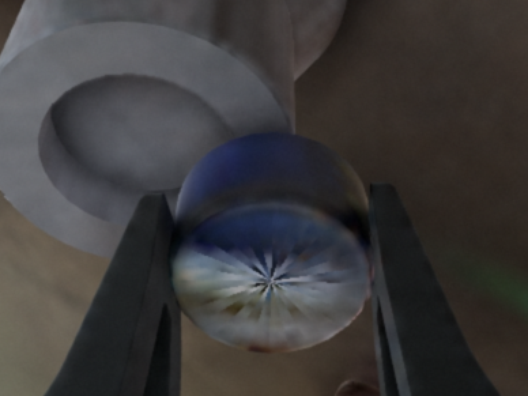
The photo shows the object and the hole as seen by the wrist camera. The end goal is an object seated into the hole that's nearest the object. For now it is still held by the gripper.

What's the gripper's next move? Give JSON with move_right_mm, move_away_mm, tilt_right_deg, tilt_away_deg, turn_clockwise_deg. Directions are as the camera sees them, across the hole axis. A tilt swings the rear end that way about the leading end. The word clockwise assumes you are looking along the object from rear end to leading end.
{"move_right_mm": -21.9, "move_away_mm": -3.8, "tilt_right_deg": 1, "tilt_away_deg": 8, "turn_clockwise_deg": 0}
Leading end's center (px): (272, 215)
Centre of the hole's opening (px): (138, 156)
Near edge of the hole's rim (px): (140, 74)
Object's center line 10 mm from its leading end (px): (272, 254)
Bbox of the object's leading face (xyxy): [178, 133, 367, 288]
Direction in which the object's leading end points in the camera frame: [0.00, -0.56, 0.83]
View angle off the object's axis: 35 deg

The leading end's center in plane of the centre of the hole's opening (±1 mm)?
No
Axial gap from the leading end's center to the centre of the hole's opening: 6.3 mm
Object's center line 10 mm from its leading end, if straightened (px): (272, 261)
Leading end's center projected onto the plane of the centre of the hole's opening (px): (272, 188)
